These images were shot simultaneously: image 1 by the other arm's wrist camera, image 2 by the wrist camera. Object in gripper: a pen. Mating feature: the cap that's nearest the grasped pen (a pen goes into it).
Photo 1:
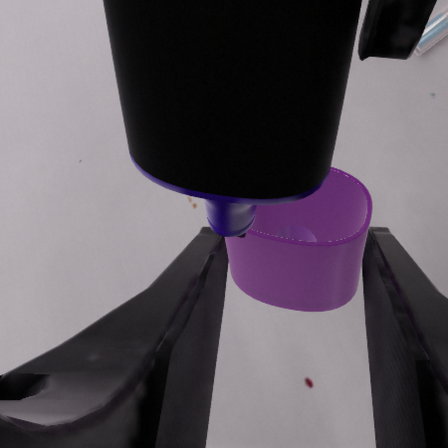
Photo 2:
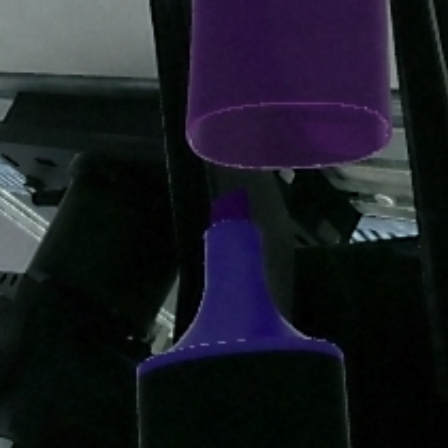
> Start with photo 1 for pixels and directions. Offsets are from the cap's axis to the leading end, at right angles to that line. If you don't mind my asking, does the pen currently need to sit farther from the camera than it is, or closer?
farther
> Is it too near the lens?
Yes
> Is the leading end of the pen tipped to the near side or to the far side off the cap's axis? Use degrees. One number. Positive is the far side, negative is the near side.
1
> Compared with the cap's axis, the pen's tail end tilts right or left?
Right
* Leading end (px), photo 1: [231, 233]
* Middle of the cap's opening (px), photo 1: [294, 199]
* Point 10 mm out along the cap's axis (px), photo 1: [294, 168]
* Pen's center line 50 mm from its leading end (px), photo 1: [232, 29]
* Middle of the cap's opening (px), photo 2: [289, 137]
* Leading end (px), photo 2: [230, 189]
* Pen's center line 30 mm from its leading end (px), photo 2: [242, 393]
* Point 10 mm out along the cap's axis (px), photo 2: [288, 206]
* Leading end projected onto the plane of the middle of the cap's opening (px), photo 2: [231, 175]
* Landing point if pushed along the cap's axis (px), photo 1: [232, 239]
